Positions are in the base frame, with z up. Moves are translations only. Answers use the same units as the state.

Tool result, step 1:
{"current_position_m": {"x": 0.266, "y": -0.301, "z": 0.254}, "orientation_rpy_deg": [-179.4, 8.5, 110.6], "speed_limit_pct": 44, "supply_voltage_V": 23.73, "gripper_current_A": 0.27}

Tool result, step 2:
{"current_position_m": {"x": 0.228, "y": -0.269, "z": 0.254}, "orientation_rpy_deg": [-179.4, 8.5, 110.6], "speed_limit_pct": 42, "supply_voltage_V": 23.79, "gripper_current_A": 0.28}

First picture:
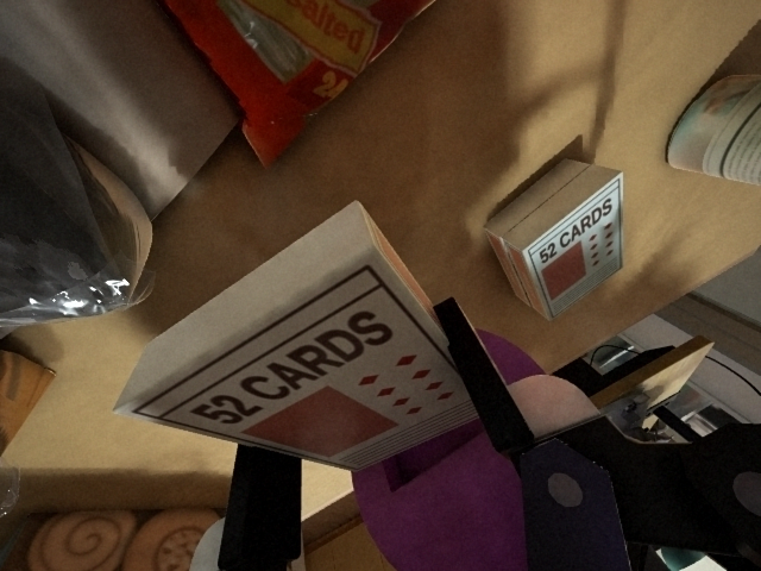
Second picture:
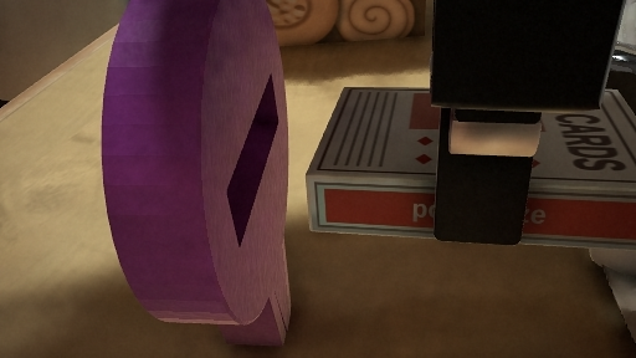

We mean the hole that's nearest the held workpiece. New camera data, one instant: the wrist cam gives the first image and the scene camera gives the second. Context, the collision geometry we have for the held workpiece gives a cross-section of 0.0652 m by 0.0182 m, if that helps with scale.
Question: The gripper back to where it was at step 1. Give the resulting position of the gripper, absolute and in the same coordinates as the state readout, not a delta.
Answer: {"x": 0.266, "y": -0.301, "z": 0.254}
